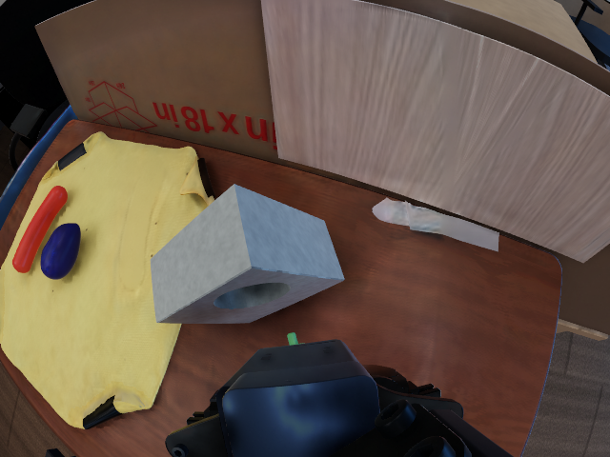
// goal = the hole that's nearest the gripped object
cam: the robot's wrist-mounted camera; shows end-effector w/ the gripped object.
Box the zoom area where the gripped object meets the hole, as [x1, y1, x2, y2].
[200, 200, 400, 400]
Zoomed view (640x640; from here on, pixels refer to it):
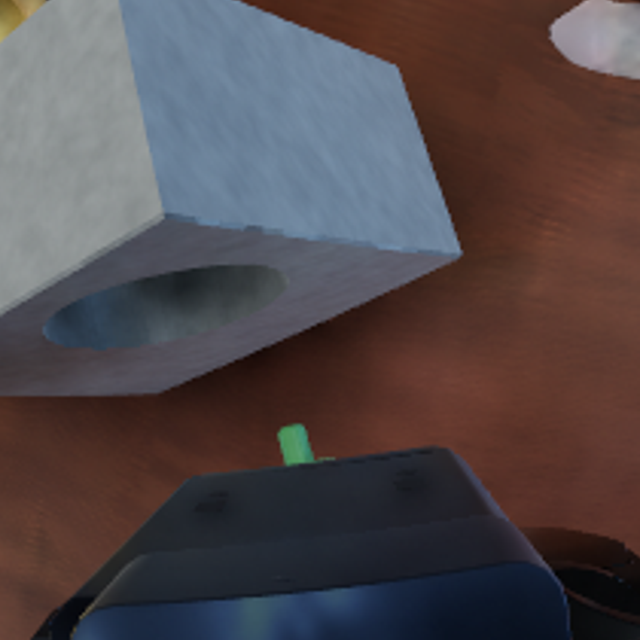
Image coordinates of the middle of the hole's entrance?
(166, 311)
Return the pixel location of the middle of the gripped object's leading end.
(290, 427)
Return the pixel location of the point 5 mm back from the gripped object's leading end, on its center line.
(298, 456)
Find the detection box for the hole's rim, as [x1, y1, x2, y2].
[43, 264, 288, 348]
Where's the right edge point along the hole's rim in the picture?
(289, 281)
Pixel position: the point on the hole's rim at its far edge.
(178, 338)
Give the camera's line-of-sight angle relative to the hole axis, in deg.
74.7
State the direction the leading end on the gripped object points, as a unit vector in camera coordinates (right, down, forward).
[-0.27, -0.81, 0.52]
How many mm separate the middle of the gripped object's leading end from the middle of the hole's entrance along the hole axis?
23 mm
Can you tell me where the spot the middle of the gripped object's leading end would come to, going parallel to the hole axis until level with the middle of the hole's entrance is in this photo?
(253, 292)
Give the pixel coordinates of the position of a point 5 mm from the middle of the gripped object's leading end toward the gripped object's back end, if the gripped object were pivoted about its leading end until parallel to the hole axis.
(298, 457)
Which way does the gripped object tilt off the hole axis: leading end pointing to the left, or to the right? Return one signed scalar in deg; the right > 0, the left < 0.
0.7
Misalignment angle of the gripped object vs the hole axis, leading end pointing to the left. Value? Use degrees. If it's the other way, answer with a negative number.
-0.7
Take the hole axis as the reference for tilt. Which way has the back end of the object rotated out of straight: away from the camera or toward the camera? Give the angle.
Toward the camera, 6.0°
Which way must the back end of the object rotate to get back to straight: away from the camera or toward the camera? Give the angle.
Away from the camera, 6.0°
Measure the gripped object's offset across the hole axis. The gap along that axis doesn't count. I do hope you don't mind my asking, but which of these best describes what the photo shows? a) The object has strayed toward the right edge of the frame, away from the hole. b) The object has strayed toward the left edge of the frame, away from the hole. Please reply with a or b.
a
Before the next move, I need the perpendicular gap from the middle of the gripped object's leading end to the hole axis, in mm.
14
